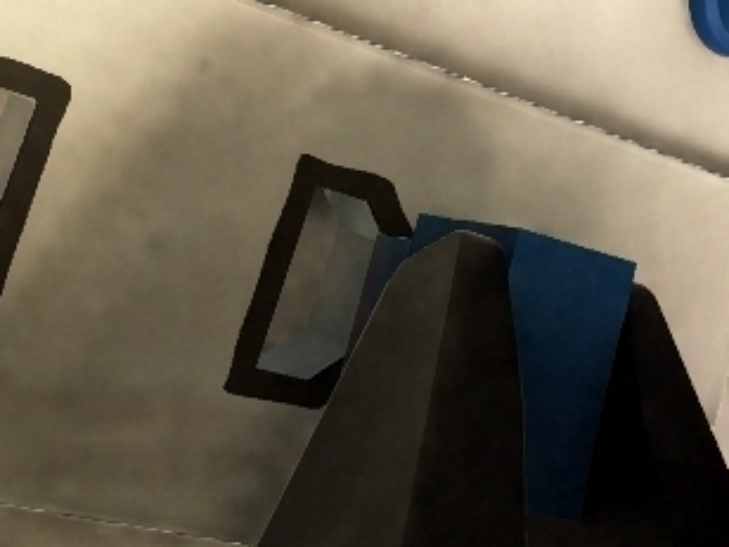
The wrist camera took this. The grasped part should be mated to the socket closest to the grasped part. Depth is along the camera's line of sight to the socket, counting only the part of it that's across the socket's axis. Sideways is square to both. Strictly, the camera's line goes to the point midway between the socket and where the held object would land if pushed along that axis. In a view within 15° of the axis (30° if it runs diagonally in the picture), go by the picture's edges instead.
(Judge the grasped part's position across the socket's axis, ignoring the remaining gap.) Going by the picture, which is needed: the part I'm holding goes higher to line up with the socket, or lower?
higher
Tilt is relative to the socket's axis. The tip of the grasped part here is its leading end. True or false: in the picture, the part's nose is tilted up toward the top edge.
False
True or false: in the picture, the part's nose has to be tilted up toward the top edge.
True
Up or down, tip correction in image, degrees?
Up 5°
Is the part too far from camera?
Yes
